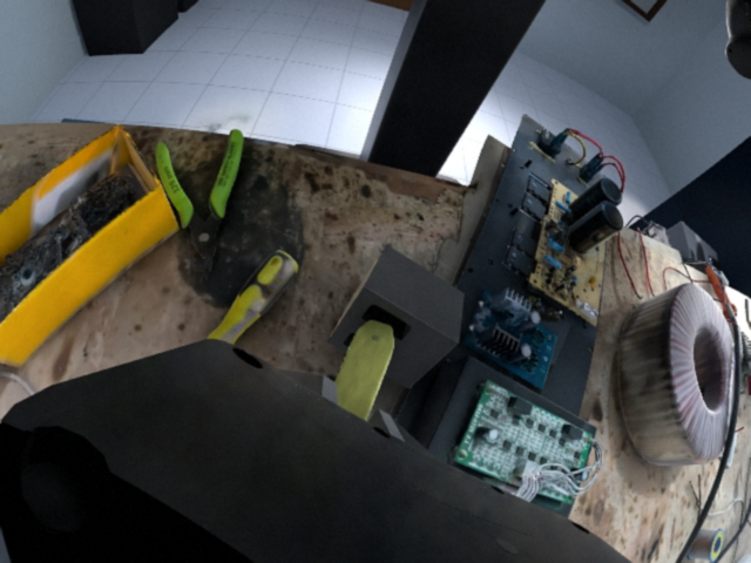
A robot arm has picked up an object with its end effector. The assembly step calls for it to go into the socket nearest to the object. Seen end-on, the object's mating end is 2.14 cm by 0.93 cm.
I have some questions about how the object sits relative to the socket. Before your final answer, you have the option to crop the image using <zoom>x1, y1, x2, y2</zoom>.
<zoom>320, 290, 460, 430</zoom>
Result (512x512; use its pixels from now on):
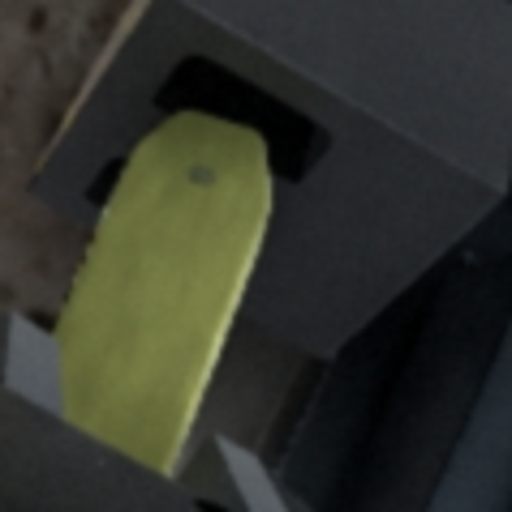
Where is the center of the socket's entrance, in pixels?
(244, 119)
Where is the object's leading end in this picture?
(219, 135)
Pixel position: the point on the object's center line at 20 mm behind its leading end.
(179, 230)
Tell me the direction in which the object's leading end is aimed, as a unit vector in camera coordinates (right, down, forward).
[0.29, -0.57, 0.77]
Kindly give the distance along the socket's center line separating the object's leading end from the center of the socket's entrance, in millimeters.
2.9 mm
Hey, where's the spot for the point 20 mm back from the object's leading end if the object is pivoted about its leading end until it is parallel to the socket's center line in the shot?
(182, 226)
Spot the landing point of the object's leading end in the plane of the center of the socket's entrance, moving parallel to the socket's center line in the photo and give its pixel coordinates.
(224, 122)
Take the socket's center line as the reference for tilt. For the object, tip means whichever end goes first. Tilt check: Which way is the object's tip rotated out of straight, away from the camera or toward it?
The tip is rotated 3° toward the camera.
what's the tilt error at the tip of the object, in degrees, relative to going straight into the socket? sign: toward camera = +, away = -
+3°
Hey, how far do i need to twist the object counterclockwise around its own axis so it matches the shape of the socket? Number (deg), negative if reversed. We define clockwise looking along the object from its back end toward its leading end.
-19
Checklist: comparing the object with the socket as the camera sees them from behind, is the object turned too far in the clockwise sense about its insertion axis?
No
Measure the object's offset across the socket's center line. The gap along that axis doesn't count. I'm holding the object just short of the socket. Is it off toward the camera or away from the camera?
It's off away from the camera.
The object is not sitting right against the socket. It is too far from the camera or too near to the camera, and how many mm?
Too far from the camera, by 2.2 mm.
